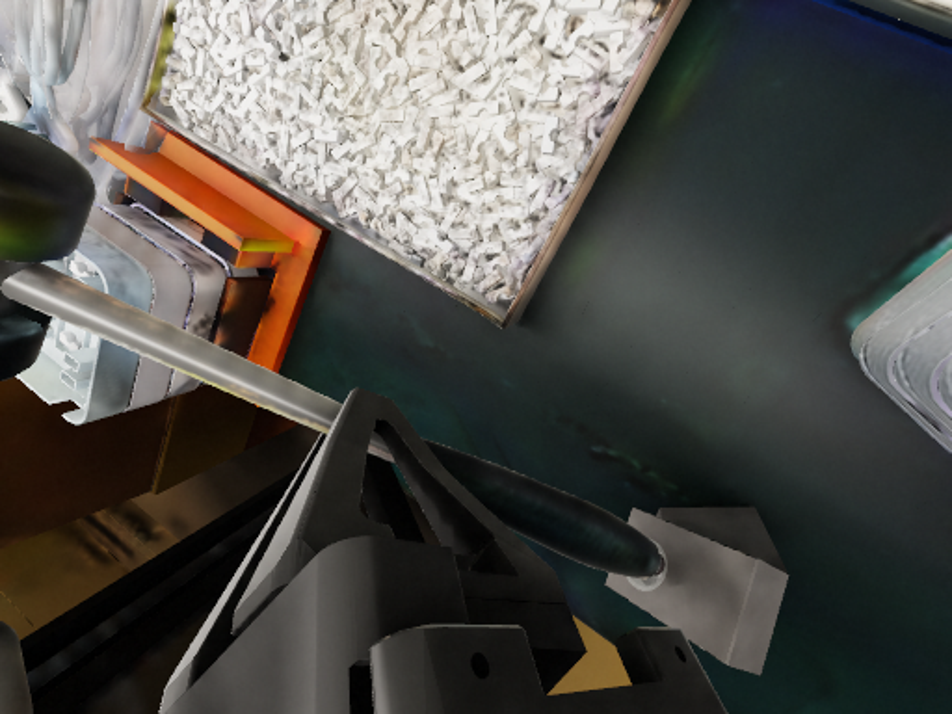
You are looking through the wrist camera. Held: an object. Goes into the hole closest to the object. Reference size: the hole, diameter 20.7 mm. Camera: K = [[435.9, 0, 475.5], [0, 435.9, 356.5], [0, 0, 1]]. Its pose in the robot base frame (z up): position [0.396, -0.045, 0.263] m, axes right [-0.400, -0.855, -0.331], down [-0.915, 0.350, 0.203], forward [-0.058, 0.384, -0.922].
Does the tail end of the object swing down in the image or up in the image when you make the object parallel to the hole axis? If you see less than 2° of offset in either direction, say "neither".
neither
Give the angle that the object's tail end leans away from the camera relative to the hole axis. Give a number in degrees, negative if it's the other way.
1
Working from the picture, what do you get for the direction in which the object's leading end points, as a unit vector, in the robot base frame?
[-0.76, -0.33, -0.55]
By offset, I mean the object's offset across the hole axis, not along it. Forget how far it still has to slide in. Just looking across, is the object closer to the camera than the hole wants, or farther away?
closer
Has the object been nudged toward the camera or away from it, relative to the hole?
Toward it
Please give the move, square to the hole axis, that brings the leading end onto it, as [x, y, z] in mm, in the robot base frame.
[0.4, 11.6, -7.2]
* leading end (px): (656, 564)
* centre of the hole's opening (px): (644, 563)
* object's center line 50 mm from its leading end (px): (585, 532)
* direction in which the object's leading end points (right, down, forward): [0.77, 0.47, 0.43]
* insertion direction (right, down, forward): [0.77, 0.46, 0.44]
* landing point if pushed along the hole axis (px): (669, 570)
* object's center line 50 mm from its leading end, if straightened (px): (585, 533)
